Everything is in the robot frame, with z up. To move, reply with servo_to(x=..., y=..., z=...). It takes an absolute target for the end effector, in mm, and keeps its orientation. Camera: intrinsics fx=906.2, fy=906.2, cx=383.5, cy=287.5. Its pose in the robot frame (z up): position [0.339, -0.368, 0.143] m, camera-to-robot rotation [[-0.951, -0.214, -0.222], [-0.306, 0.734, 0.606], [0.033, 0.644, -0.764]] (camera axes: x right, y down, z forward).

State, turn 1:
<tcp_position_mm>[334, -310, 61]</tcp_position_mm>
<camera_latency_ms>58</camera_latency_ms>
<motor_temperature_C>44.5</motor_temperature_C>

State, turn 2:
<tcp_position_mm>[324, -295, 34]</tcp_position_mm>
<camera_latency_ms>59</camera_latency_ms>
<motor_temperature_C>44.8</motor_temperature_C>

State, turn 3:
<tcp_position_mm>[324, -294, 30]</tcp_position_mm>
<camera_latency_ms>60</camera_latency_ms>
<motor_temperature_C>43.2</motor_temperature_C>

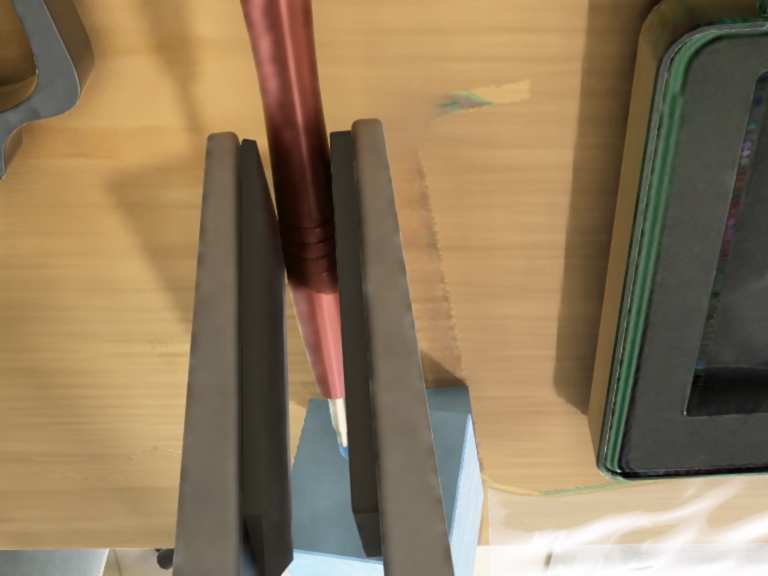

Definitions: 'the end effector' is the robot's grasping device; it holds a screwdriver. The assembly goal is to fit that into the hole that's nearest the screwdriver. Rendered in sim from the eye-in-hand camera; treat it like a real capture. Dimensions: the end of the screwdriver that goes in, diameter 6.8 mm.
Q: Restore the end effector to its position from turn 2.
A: servo_to(x=324, y=-295, z=34)
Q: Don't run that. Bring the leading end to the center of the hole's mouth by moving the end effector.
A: servo_to(x=320, y=-291, z=25)
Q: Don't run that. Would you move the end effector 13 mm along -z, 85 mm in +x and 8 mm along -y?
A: servo_to(x=409, y=-302, z=17)
